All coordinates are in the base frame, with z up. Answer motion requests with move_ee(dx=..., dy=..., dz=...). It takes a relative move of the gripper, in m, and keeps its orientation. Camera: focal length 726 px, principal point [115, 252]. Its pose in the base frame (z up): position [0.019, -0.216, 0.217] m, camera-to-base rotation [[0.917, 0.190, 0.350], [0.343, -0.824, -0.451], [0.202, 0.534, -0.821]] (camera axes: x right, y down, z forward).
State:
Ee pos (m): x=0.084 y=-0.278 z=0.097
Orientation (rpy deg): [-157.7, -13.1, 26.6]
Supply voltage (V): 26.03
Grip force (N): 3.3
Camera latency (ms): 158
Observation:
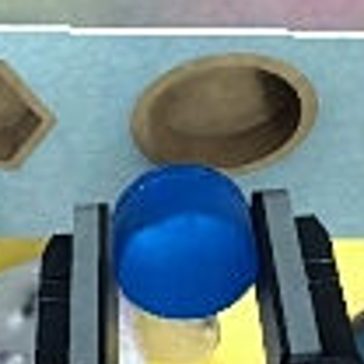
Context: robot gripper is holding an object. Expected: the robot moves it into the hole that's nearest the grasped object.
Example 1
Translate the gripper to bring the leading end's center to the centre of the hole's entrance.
move_ee(dx=0.006, dy=0.020, dz=-0.012)
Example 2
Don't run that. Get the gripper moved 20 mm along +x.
move_ee(dx=0.020, dy=0.000, dz=0.000)
